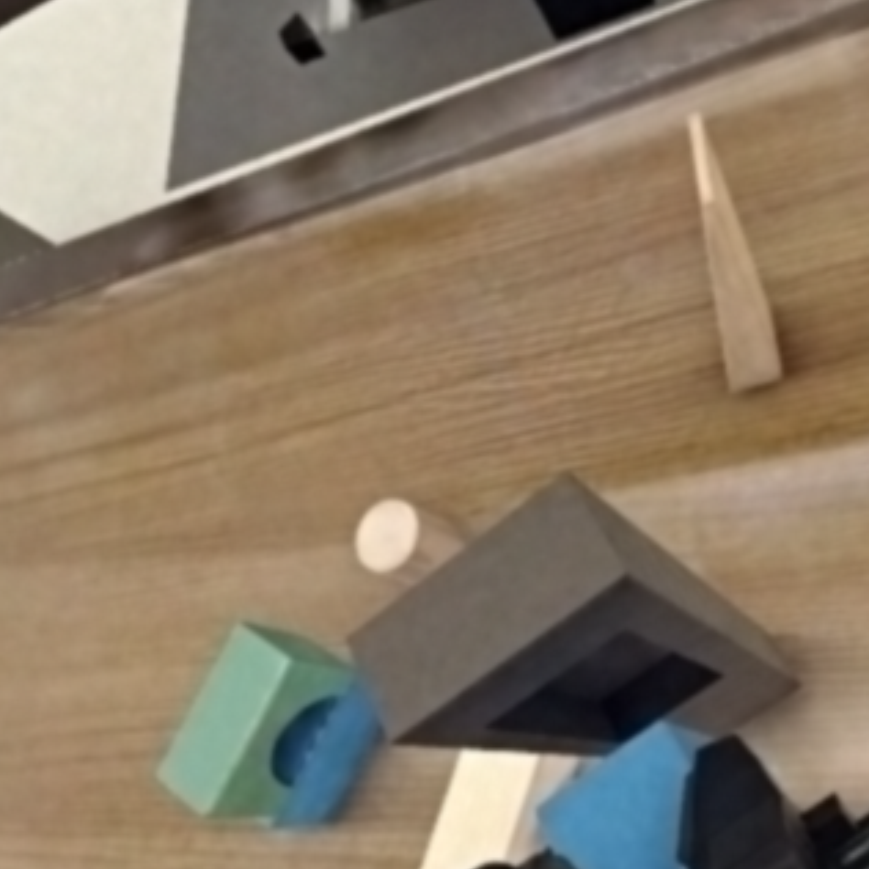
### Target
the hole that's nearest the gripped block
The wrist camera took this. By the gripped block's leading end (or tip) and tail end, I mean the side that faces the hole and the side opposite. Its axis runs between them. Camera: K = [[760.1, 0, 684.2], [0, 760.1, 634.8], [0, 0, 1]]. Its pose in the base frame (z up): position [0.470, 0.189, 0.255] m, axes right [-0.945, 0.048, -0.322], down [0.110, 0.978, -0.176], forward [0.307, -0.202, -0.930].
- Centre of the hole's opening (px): (623,697)
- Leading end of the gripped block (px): (663,776)
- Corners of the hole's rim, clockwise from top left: (482,728), (624,629), (725,675), (623,743)
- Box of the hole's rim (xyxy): [482, 629, 725, 743]
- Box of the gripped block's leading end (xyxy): [529, 716, 761, 817]
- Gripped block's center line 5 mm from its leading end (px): (674,796)
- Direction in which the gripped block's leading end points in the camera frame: [-0.48, -0.78, 0.40]
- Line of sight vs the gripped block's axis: 75 degrees
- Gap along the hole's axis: 19.4 mm
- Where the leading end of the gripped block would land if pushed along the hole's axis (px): (621,699)
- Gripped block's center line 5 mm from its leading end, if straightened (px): (675,797)
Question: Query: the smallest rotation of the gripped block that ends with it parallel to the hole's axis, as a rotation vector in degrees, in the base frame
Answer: [-4, -2, -1]
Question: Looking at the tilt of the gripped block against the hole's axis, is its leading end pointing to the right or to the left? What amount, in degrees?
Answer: 0 degrees
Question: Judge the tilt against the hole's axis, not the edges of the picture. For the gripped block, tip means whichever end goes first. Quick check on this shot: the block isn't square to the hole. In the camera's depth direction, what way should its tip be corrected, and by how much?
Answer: Toward the camera, 5°
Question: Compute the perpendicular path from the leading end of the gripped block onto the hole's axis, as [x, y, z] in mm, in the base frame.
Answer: [-0.5, -0.3, -0.1]
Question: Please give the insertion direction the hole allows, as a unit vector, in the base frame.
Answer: [0.47, -0.88, 0.00]
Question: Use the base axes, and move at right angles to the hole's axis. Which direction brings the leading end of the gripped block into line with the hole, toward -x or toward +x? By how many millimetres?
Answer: -x, 0.5 mm
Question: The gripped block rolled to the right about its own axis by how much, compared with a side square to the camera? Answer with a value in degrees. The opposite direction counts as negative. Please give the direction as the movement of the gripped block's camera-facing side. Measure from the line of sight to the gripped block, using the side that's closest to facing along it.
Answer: -18
